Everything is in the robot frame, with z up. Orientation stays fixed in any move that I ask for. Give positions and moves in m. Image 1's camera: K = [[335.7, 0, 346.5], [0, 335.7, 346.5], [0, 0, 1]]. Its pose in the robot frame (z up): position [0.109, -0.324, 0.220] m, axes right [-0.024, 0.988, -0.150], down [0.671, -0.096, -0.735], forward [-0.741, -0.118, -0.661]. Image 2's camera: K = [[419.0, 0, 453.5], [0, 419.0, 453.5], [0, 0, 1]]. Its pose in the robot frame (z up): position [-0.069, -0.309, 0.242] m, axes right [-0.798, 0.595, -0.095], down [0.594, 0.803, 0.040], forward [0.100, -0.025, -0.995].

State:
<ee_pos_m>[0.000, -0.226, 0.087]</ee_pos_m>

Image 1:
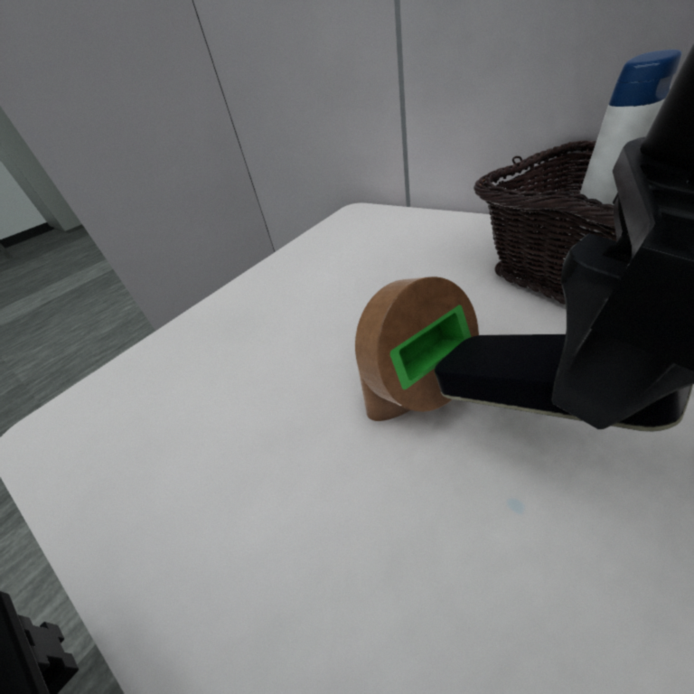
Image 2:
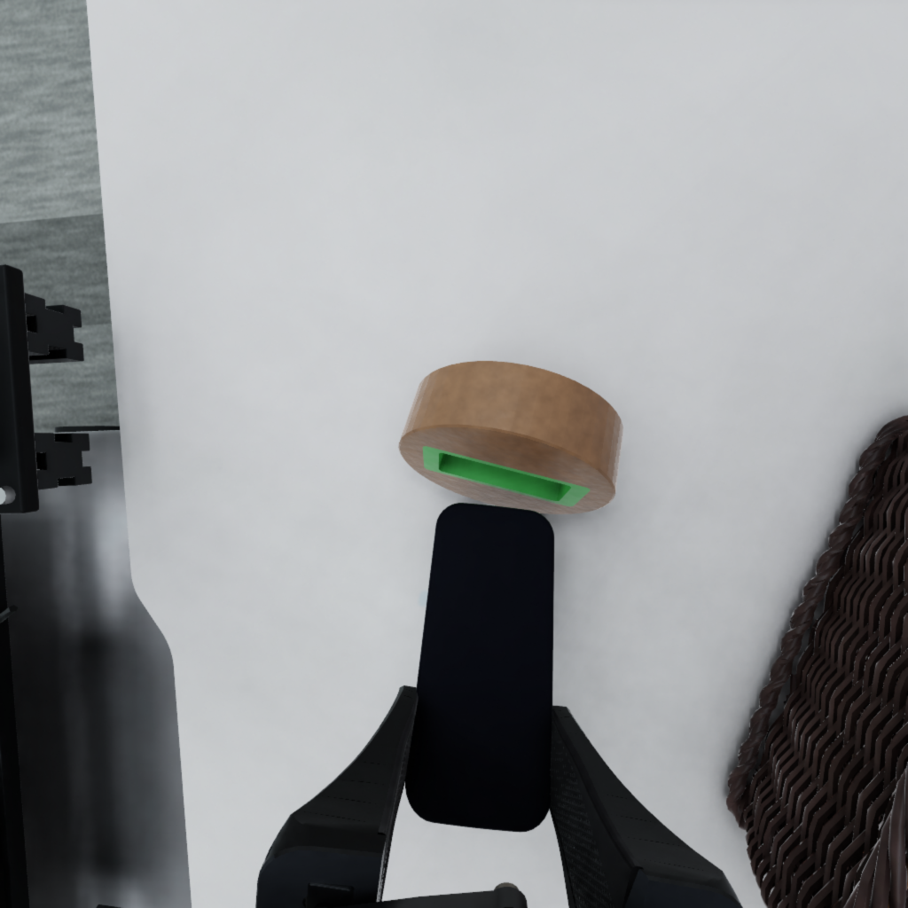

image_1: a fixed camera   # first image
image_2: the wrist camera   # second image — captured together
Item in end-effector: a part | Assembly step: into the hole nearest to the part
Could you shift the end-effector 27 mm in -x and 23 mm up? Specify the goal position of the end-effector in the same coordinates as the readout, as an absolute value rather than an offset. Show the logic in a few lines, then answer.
Now at [0.000, -0.226, 0.087]
Move by [-0.027, 0.000, 0.023]
x: 0.000 - 0.027 = -0.027
y: -0.226 + 0.000 = -0.226
z: 0.087 + 0.023 = 0.110
Answer: [-0.027, -0.226, 0.110]
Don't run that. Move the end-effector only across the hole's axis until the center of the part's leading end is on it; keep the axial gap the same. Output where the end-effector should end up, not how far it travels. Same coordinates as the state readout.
[-0.004, -0.230, 0.099]
